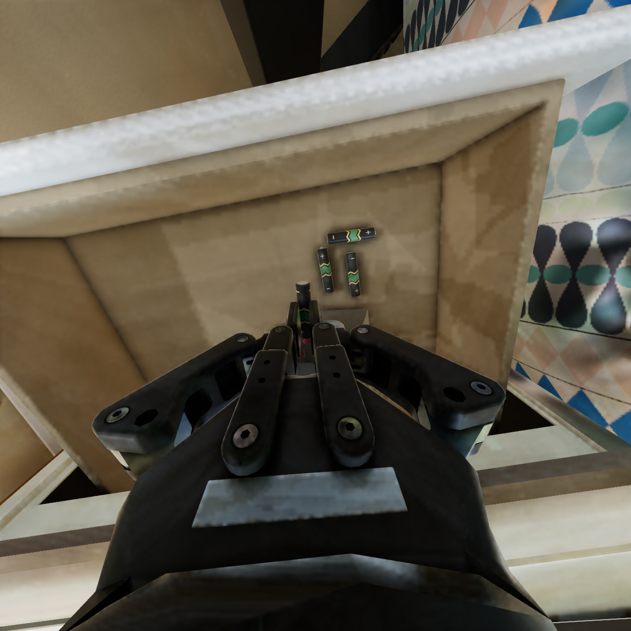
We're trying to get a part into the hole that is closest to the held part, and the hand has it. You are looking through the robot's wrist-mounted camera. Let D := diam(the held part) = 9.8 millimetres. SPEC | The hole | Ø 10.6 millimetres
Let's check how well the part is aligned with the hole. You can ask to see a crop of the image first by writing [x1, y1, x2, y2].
[250, 270, 350, 370]
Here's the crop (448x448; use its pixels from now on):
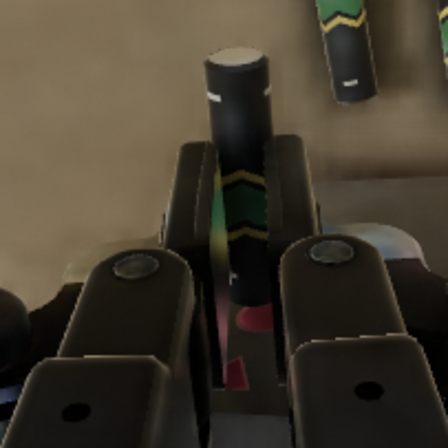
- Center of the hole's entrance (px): (271, 313)
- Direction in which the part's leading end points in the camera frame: [0.05, 0.88, 0.47]
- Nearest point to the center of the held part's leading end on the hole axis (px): (268, 302)
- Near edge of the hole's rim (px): (274, 327)
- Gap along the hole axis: 2.2 mm

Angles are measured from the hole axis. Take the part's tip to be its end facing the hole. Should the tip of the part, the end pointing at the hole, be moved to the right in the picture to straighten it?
Yes

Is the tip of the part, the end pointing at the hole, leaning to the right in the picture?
No
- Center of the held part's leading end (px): (255, 299)
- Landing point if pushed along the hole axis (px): (258, 311)

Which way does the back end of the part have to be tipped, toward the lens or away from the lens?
Away from the lens

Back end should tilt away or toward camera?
away

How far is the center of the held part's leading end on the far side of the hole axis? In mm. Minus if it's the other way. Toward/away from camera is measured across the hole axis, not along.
1.9
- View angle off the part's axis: 56°
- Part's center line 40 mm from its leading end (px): (237, 78)
